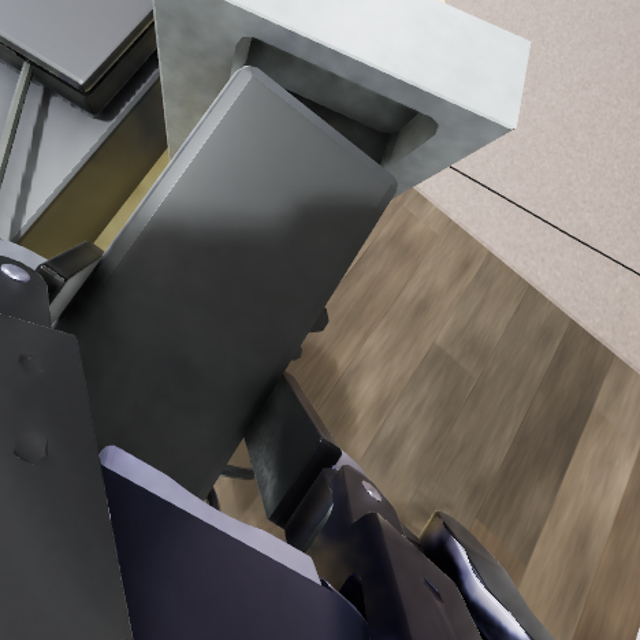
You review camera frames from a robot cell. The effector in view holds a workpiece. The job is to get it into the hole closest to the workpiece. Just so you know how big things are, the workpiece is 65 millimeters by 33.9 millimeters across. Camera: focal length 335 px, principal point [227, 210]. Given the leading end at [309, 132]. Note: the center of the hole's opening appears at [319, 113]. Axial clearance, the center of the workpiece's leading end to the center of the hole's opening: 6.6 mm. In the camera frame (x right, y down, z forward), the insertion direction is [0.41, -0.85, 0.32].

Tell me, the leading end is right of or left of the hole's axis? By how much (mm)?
Left, 0.4 mm

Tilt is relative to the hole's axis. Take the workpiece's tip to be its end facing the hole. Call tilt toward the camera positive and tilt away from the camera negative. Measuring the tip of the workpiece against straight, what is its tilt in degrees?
+11°

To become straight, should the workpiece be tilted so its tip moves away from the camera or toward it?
It should be tilted so its tip moves away from the camera.

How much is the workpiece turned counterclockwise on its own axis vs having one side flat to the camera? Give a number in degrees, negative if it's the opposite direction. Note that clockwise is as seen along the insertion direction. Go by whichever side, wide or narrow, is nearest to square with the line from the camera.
-12

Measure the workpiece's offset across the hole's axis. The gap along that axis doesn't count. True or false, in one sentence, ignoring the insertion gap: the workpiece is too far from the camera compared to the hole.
True, it is too far from the camera.

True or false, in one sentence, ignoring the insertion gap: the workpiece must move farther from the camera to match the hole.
False, it must not move farther from the camera.

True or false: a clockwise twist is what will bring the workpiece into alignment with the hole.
False

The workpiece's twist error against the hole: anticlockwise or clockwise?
The twist error is clockwise.

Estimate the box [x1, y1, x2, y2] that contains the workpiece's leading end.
[231, 56, 404, 187]

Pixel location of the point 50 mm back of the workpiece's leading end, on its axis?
[231, 249]

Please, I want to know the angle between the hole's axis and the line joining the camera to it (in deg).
51°

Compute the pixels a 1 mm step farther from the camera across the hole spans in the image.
1.9

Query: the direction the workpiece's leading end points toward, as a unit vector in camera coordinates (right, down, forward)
[0.56, -0.82, 0.11]

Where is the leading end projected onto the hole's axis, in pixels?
[313, 127]

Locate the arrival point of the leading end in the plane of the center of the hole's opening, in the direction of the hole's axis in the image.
[315, 118]
